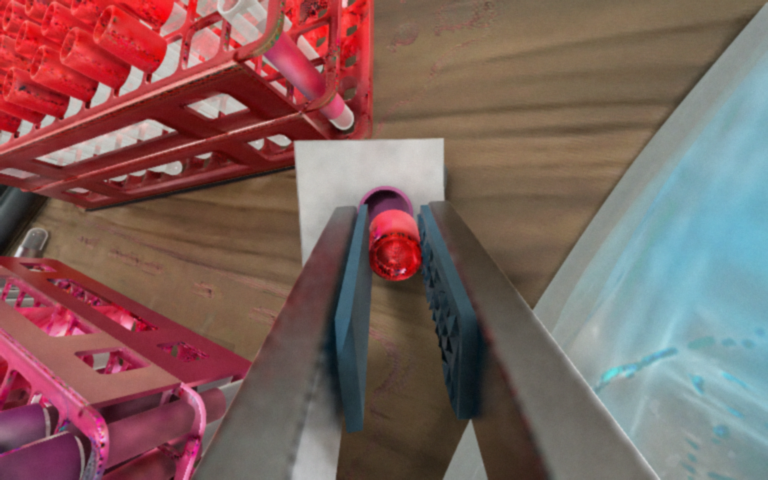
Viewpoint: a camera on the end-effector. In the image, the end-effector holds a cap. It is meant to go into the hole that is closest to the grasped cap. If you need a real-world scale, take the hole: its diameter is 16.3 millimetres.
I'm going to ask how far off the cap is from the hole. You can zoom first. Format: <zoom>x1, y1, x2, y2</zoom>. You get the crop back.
<zoom>330, 170, 460, 300</zoom>
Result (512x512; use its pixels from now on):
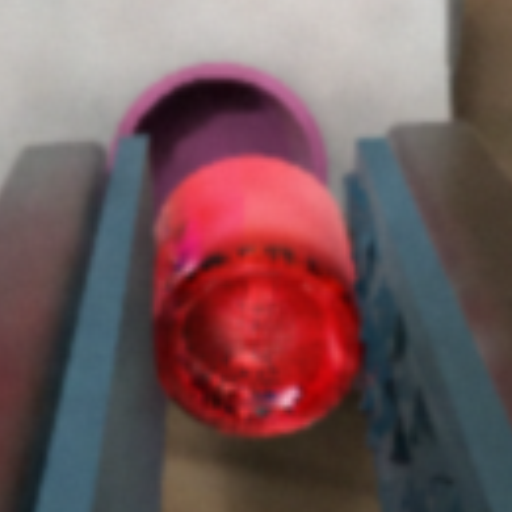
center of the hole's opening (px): (218, 174)
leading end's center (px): (249, 245)
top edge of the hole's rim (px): (219, 76)
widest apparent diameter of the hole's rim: 194 px
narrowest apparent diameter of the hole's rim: 189 px
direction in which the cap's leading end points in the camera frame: [-0.01, -0.43, 0.90]
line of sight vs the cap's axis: 24°
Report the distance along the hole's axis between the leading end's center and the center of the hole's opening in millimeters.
Hard to tell when looking along the axis: probably 7 to 19 mm. A side view would help.
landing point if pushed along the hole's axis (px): (224, 222)
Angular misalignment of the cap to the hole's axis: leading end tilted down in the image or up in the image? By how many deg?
up, 16°
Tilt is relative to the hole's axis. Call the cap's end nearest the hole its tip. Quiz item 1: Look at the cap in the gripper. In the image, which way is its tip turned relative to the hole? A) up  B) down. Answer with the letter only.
A
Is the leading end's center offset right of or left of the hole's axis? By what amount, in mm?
right, 0.4 mm
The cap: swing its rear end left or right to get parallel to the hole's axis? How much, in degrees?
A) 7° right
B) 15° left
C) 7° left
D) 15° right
A
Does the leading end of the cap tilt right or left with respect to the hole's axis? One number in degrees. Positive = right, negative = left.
7
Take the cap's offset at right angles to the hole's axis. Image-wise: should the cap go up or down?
Up
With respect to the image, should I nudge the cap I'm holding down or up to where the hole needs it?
up
